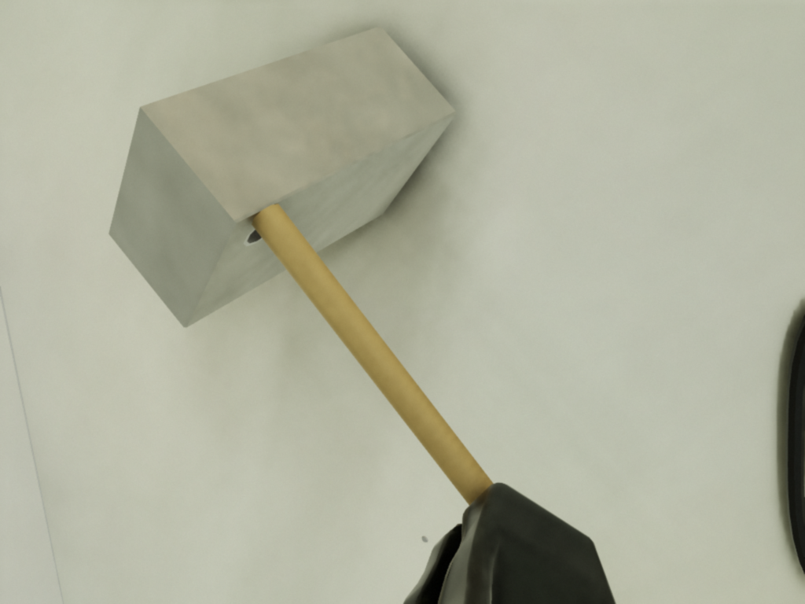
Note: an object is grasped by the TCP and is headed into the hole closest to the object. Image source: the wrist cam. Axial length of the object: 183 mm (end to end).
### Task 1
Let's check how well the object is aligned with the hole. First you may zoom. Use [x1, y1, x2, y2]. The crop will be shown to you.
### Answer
[220, 180, 400, 360]
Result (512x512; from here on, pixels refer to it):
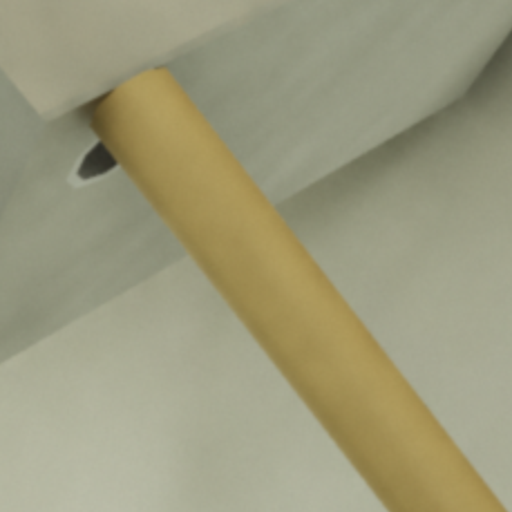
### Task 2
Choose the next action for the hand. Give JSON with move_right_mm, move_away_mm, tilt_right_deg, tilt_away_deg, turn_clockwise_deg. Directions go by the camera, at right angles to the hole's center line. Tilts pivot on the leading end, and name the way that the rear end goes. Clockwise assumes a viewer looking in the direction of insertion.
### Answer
{"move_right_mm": -2.5, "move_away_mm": 7.8, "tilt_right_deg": 2, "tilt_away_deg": 5, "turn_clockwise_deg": 0}
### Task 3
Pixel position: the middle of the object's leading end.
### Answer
(131, 101)
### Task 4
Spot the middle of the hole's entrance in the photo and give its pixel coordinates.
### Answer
(120, 143)
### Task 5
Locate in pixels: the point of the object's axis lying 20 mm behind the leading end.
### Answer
(306, 327)
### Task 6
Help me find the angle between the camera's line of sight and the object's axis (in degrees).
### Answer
67
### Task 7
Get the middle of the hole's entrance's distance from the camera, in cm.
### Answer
15.6 cm
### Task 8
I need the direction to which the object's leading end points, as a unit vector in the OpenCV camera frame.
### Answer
[-0.61, -0.77, 0.20]
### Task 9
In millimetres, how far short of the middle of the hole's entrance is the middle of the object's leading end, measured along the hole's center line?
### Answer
1 mm
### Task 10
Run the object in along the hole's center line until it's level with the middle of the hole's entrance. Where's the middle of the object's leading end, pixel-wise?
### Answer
(126, 95)
